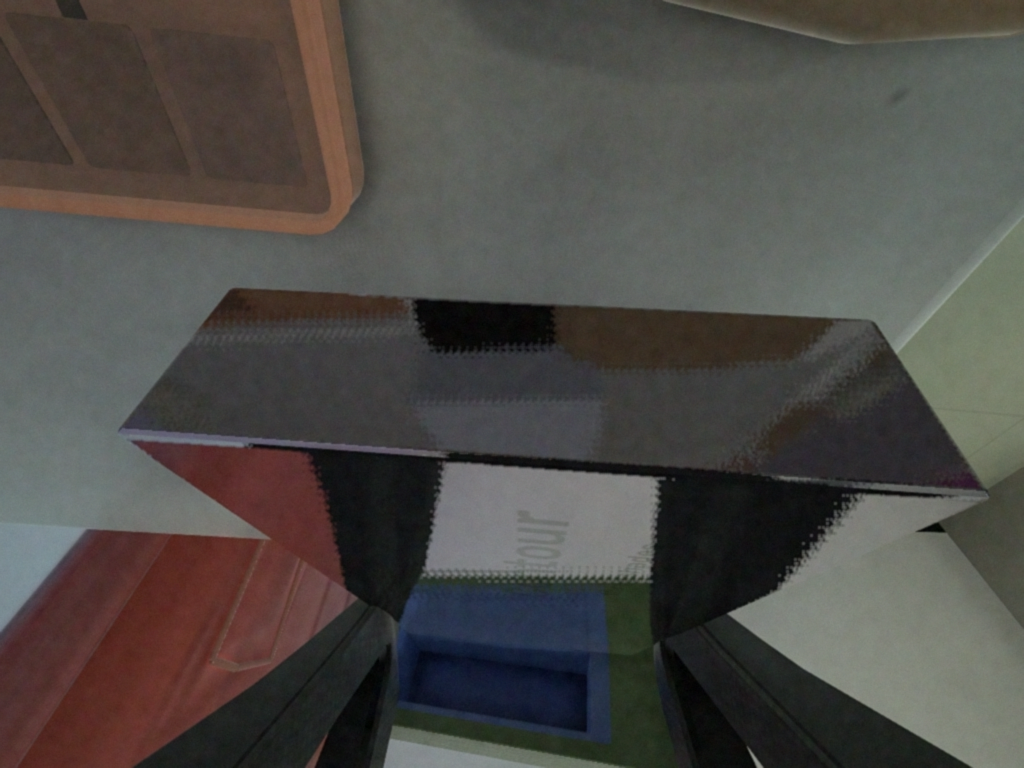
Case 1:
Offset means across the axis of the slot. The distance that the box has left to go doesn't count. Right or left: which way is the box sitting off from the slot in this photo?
right

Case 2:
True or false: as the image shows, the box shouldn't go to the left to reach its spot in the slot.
False

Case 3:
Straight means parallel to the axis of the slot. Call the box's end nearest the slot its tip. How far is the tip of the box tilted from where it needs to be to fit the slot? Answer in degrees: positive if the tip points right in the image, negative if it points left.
-4°

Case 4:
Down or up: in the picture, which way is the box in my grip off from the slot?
up

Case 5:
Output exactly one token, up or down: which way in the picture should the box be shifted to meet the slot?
down

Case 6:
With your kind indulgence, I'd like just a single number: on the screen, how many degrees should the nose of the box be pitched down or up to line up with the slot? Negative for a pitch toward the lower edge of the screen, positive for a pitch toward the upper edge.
-9°

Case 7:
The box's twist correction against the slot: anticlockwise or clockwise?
The twist correction is clockwise.
